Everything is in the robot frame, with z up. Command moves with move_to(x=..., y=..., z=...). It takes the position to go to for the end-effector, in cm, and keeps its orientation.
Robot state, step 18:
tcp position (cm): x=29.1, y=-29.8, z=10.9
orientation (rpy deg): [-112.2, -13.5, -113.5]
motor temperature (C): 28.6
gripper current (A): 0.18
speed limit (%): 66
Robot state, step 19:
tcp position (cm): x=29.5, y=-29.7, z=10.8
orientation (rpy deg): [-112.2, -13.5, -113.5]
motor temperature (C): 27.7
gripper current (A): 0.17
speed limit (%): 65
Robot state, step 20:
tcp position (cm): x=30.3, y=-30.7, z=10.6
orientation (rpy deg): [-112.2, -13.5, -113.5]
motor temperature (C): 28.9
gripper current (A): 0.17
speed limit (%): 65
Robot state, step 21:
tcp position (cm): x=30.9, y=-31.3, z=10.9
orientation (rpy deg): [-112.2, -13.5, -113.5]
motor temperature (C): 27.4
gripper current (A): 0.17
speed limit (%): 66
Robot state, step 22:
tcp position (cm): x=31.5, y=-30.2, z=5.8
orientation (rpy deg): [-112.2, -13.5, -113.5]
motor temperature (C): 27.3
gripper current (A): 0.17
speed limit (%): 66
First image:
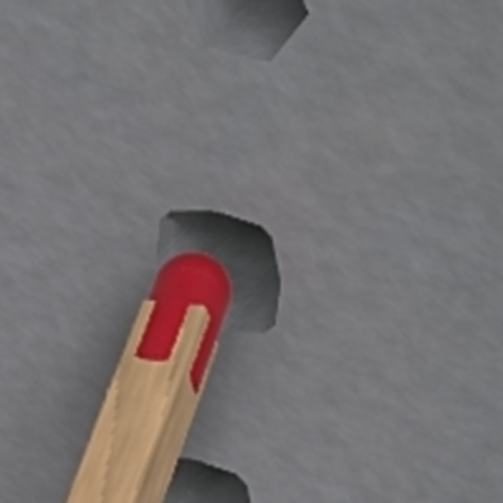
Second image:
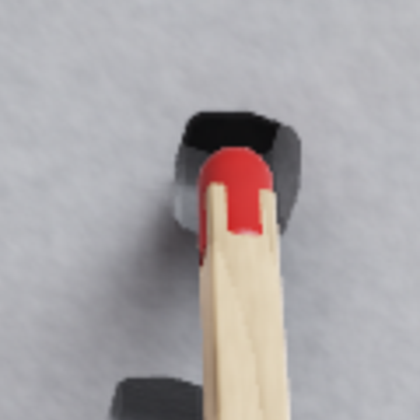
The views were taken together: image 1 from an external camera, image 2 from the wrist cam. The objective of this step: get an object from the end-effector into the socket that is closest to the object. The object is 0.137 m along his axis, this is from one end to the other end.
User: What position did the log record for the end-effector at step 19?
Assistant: x=29.5, y=-29.7, z=10.8
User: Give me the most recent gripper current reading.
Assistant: 0.17 A
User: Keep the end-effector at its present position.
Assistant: move_to(x=31.5, y=-30.2, z=5.8)
